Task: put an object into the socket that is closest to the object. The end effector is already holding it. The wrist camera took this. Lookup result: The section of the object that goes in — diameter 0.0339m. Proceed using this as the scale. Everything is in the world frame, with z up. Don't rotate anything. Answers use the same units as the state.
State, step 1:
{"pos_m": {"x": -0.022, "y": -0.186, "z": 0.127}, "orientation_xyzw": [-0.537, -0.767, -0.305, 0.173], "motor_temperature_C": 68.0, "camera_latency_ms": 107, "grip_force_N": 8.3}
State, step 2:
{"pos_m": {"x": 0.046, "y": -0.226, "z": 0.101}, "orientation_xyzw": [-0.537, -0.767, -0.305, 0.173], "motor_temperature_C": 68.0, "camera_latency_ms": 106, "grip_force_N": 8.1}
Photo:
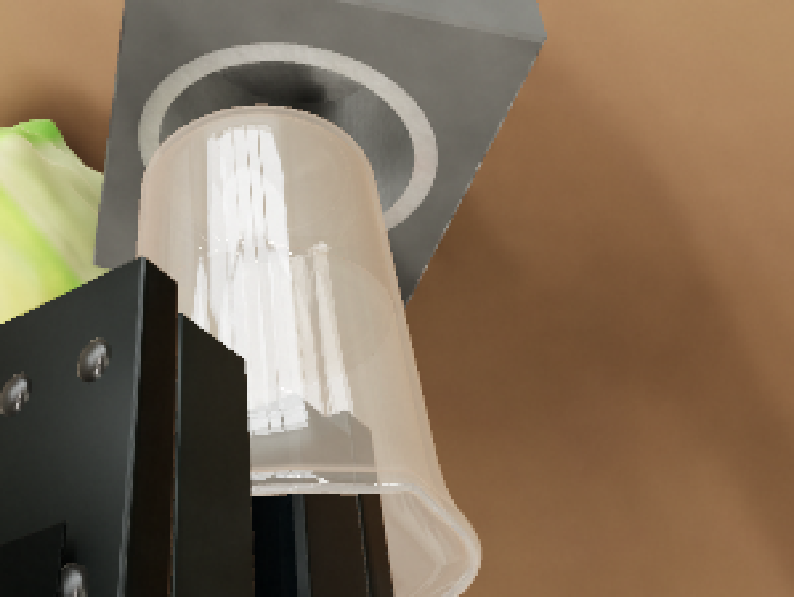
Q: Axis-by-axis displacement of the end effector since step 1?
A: {"x": 0.068, "y": -0.040, "z": -0.026}

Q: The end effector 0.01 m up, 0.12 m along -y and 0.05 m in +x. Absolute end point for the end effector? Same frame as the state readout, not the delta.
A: {"x": 0.096, "y": -0.346, "z": 0.111}
